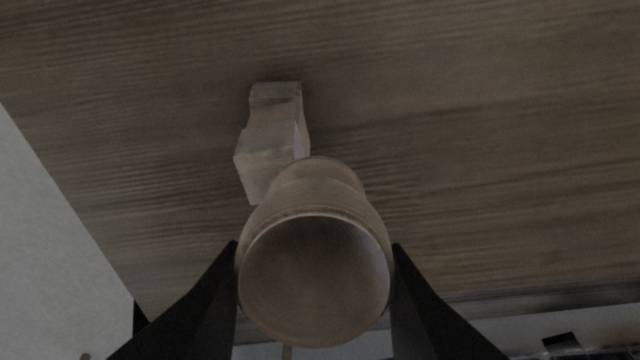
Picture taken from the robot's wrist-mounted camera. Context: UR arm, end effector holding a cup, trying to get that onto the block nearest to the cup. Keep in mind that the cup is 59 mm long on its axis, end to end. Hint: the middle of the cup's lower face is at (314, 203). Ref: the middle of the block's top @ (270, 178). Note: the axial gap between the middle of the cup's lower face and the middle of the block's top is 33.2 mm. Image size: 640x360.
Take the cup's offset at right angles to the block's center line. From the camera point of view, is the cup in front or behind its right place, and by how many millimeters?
In front, 13.0 mm
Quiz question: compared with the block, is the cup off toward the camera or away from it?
Toward it
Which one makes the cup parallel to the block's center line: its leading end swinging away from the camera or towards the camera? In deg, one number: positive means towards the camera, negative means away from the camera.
14
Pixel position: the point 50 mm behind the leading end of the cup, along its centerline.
(313, 270)
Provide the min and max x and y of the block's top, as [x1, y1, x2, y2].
[231, 146, 306, 207]
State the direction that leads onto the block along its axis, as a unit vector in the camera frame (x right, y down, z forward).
[0.01, -0.56, 0.83]
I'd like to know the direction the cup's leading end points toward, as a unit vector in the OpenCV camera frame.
[0.00, -0.35, 0.94]
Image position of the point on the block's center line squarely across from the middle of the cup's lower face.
(261, 222)
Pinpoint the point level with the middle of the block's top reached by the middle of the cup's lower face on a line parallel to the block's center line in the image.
(316, 160)
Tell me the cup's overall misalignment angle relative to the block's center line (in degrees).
14°
